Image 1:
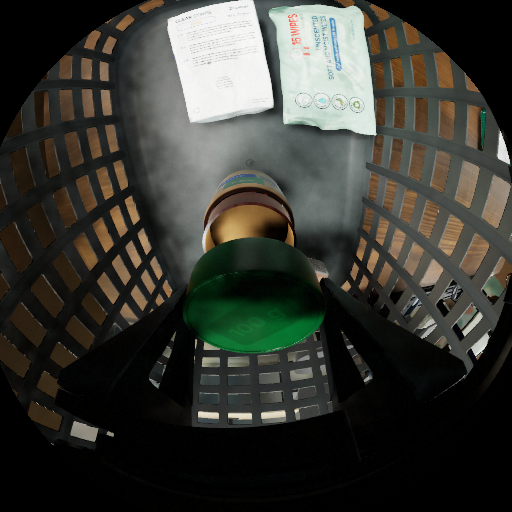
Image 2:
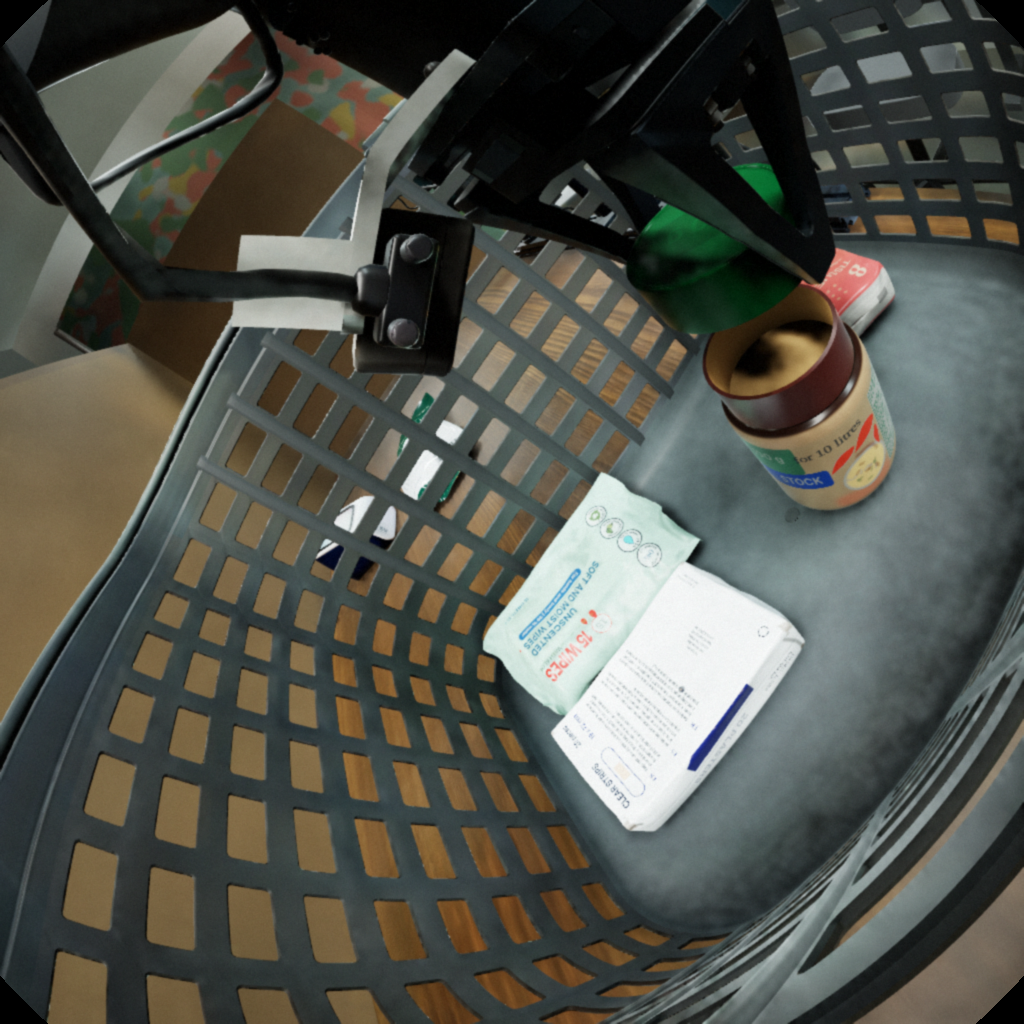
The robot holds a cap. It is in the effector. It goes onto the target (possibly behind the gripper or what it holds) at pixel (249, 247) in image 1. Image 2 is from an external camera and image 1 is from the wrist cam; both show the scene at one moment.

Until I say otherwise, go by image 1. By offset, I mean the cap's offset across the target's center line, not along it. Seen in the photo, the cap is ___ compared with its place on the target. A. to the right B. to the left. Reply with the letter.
A
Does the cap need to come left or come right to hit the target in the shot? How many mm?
Left, 1 mm
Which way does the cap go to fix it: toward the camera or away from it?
Toward the camera, 8 mm.
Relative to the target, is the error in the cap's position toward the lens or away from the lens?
Away from the lens
